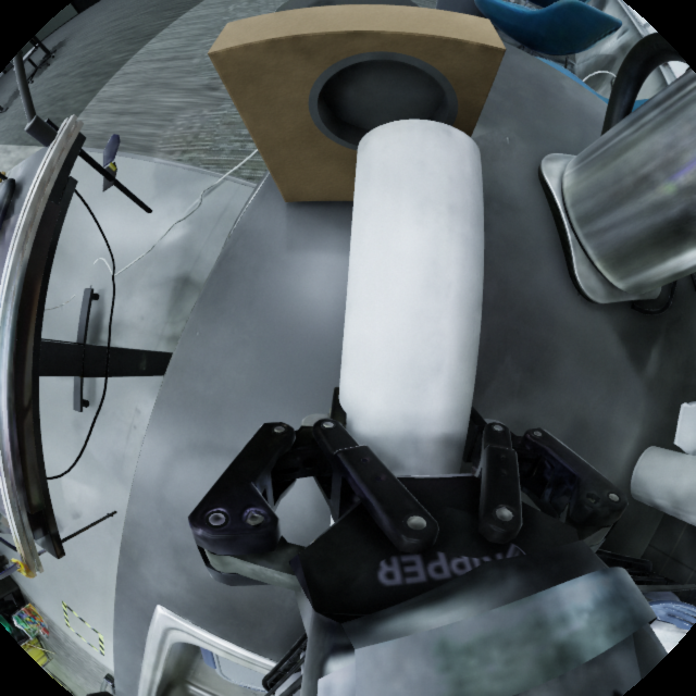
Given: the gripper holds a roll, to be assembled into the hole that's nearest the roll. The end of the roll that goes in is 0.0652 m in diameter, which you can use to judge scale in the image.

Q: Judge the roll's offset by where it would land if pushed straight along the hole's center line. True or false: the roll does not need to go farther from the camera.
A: True

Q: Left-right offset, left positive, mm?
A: -18 mm

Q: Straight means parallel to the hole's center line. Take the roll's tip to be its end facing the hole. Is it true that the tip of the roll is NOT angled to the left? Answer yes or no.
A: yes

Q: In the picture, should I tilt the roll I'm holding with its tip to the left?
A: Yes

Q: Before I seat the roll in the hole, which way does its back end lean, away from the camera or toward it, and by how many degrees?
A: Away from the camera, by 8 degrees.

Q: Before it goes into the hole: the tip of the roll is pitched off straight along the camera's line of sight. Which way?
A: Toward the lens

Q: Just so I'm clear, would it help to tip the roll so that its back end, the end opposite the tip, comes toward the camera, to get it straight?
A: Yes
